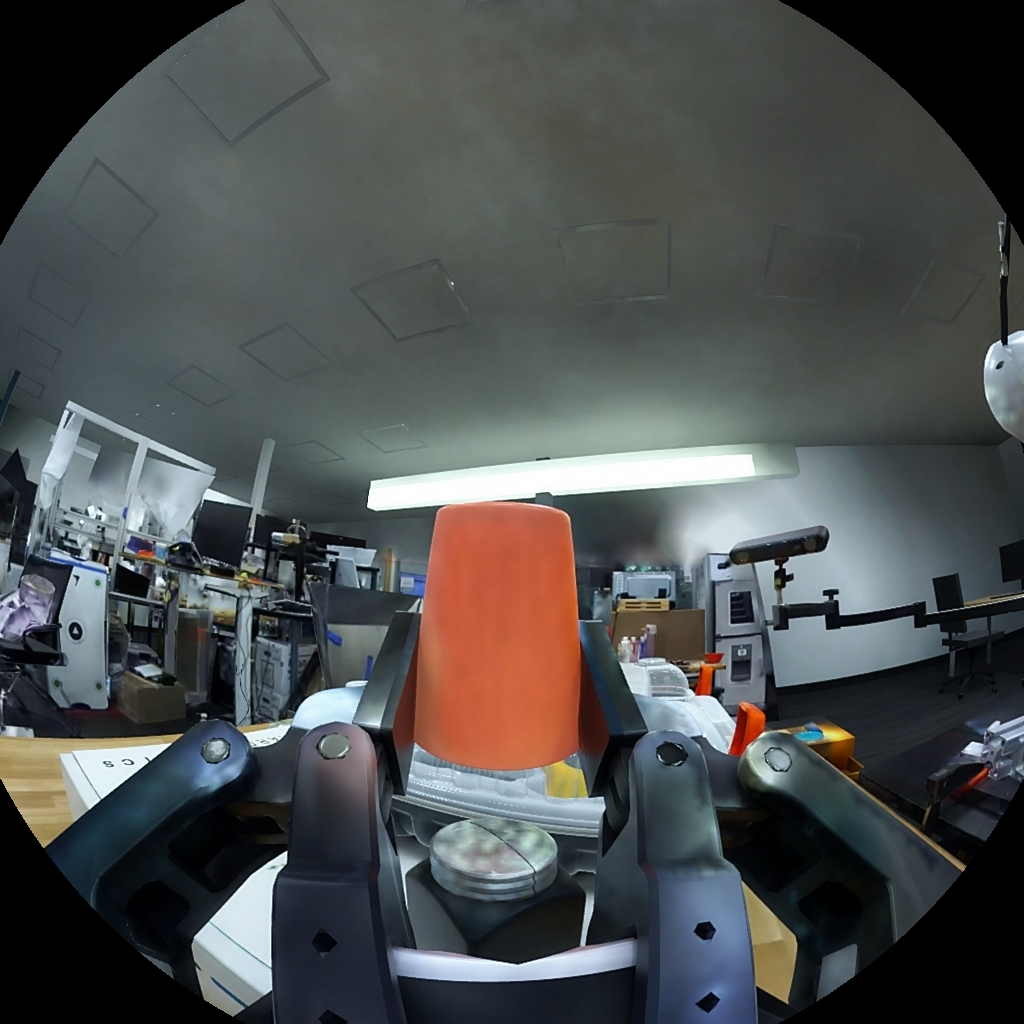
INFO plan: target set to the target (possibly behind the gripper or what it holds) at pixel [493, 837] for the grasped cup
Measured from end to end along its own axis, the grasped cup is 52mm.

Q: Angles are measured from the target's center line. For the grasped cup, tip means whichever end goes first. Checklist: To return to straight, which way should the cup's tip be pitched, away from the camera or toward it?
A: The tip should be pitched 7° toward the camera.
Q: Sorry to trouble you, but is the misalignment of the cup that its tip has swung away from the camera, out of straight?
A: Yes
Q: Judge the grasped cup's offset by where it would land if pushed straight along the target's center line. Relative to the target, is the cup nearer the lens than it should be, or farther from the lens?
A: Farther
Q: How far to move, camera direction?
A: 3.9 mm toward the camera.
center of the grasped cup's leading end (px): (496, 733)
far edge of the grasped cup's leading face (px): (496, 705)
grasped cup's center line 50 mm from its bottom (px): (502, 521)
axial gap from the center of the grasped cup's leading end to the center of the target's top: 27.6 mm
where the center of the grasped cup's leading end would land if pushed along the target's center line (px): (493, 830)
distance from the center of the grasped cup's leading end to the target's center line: 3.9 mm
